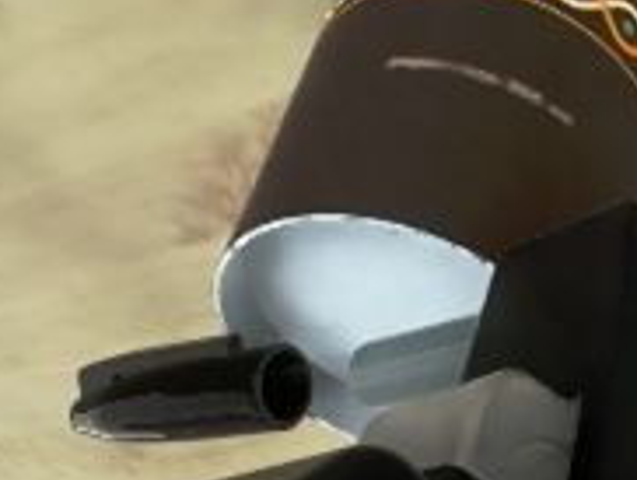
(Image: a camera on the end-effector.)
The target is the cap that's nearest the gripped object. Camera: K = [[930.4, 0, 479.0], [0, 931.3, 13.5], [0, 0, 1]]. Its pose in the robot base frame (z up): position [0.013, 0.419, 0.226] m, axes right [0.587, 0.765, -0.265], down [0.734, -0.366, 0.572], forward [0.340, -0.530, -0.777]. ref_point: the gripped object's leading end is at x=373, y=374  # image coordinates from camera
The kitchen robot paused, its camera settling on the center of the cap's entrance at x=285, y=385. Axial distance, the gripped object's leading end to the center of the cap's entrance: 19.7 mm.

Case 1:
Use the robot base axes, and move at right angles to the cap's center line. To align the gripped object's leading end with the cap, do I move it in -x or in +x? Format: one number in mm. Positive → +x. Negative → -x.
1.6

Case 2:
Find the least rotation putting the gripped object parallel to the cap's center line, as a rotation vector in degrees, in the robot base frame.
[-4, 0, -9]

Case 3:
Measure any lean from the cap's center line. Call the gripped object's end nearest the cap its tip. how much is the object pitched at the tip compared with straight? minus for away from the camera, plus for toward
-10°

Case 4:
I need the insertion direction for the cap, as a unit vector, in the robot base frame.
[-0.10, -0.99, 0.01]

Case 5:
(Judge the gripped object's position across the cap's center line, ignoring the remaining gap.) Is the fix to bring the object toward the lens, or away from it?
Away from the lens, 2.3 mm.

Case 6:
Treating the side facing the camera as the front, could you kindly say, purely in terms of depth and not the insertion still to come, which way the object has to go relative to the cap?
Toward the back

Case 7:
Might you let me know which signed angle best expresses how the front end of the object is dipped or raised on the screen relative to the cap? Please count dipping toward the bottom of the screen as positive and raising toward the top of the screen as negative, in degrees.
+3°

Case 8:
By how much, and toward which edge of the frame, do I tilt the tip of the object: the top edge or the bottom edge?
3° toward the top edge
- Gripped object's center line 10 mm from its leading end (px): x=420, y=363
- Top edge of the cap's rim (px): x=283, y=350
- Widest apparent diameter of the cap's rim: 71 px
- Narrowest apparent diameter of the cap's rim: 48 px
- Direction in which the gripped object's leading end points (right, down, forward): [-0.71, 0.38, 0.59]
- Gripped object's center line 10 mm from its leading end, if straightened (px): x=429, y=366
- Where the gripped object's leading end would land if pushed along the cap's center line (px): x=274, y=388
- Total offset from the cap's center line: 2.3 mm
